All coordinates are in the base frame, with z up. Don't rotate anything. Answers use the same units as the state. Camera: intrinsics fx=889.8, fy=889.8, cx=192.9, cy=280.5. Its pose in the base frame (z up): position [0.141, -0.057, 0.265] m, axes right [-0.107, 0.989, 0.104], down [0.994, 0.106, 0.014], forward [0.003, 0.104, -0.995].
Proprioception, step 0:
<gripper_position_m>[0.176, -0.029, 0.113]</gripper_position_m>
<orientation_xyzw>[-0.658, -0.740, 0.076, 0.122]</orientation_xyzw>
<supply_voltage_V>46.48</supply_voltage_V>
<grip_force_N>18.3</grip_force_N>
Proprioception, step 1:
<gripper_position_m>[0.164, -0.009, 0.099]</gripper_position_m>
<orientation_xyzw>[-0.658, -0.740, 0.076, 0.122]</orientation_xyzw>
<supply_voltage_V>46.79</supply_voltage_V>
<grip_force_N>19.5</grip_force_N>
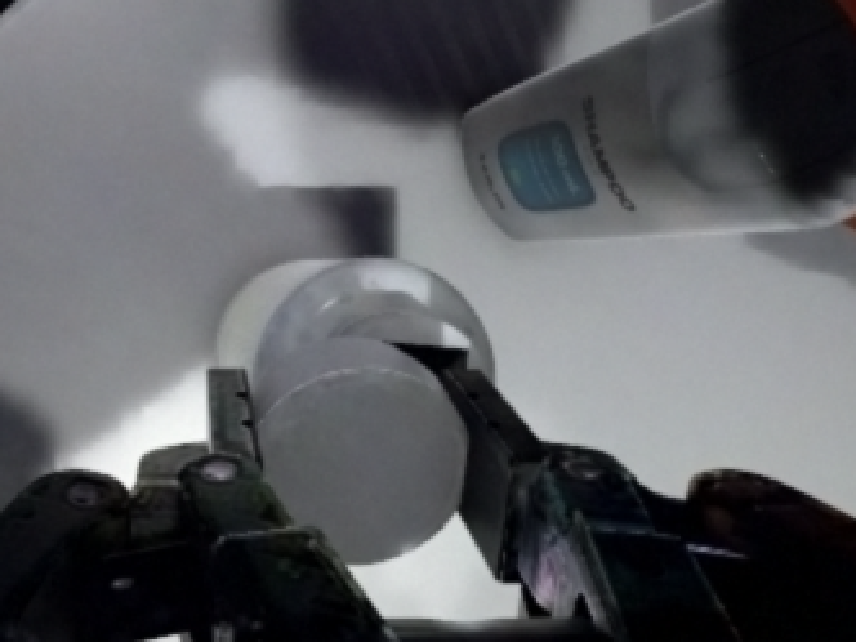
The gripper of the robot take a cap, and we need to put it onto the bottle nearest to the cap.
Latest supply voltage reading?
46.79 V

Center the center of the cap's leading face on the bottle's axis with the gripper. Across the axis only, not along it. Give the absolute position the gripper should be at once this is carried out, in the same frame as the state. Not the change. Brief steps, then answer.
Now at [0.164, -0.009, 0.099]
Move by [-0.006, 0.016, 0.000]
x: 0.164 - 0.006 = 0.158
y: -0.009 + 0.016 = 0.007
z: 0.099 + 0.000 = 0.099
Answer: [0.158, 0.007, 0.099]

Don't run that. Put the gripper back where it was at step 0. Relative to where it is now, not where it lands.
[0.012, -0.020, 0.014]
